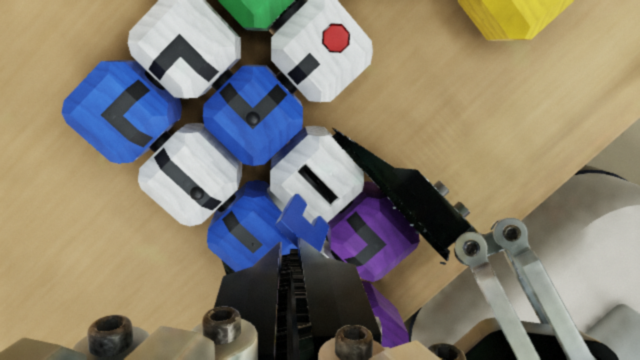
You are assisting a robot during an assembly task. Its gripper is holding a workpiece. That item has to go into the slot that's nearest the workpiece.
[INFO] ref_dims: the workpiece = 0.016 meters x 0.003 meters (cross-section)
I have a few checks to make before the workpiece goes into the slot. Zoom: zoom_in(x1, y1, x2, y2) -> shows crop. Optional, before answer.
zoom_in(250, 140, 370, 260)
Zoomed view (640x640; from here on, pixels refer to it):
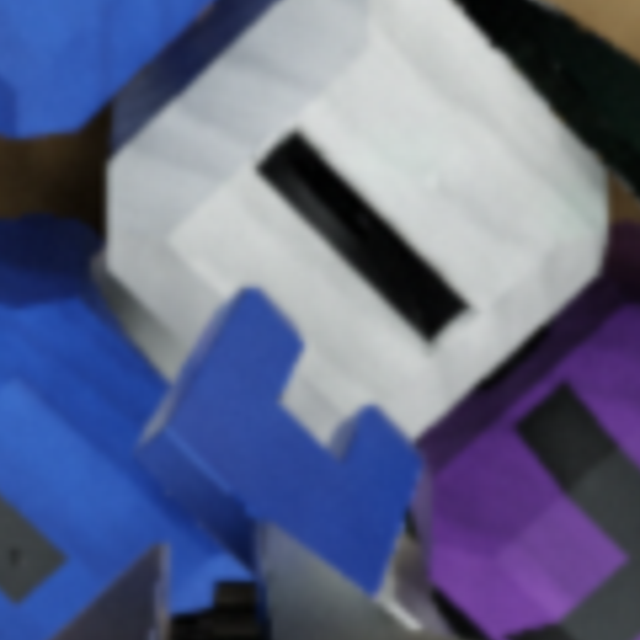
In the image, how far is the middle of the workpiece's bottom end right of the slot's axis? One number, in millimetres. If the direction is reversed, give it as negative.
-4.0
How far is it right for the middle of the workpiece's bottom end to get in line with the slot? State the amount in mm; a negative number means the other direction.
4.0
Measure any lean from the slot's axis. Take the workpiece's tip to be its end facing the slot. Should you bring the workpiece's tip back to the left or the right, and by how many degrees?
The left, 16°
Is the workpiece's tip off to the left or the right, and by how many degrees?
The right, 16°
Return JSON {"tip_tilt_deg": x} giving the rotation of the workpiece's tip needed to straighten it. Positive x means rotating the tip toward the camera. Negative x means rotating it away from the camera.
{"tip_tilt_deg": -3}
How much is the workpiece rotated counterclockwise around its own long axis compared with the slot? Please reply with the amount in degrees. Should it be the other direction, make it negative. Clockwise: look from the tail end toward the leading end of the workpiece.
1
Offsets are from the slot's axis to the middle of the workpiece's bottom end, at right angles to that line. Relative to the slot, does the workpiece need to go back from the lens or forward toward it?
Forward toward the lens, 5.2 mm.
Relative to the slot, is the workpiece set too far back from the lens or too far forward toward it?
Too far back from the lens, 5.2 mm.
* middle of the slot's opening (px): (363, 240)
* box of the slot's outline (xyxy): [253, 131, 471, 346]
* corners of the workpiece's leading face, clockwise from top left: (233, 293), (256, 273), (423, 441), (400, 459)
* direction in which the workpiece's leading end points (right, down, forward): [0.18, -0.37, 0.91]
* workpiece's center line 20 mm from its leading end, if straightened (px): (352, 488)
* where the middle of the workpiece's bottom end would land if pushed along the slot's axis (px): (321, 327)
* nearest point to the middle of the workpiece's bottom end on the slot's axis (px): (373, 277)
